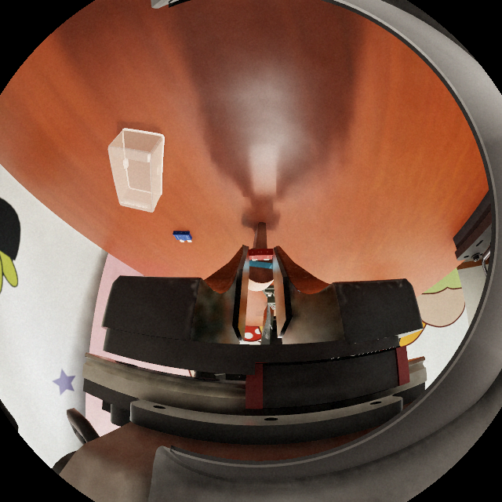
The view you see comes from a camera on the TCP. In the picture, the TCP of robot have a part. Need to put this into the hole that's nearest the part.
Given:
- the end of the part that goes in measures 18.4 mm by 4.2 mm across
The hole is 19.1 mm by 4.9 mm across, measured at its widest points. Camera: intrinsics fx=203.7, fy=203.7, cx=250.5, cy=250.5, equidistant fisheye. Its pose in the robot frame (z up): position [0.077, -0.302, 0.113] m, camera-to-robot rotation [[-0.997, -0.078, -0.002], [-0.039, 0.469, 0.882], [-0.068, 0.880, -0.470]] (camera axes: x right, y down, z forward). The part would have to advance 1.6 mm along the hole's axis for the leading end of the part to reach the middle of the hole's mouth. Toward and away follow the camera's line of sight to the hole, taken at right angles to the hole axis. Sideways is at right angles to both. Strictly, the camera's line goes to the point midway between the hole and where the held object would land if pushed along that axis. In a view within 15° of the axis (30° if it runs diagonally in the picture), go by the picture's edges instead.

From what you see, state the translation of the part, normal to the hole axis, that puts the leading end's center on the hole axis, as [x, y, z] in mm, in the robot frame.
[-0.5, 0.1, 3.4]

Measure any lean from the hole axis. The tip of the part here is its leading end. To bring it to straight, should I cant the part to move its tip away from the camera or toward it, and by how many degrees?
Tip toward the camera, 13.0°

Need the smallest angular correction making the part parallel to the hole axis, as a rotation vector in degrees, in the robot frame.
[9, -1, -13]

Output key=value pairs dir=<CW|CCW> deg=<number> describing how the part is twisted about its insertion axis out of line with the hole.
dir=CCW deg=4.8

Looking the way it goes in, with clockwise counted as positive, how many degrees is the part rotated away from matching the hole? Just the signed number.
-4.8

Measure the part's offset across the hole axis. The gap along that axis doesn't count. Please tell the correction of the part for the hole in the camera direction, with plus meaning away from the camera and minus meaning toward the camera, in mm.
-3 mm

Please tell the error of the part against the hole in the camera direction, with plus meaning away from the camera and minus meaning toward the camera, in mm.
+3 mm

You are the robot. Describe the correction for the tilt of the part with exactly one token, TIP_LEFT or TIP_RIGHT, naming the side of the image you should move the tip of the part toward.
TIP_LEFT
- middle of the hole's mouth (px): (260, 264)
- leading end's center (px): (260, 259)
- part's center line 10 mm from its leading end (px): (260, 256)
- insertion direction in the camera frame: [-0.17, 0.45, 0.87]
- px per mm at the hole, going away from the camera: 1.1
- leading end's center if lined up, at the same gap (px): (261, 263)
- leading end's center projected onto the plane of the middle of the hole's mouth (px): (260, 260)
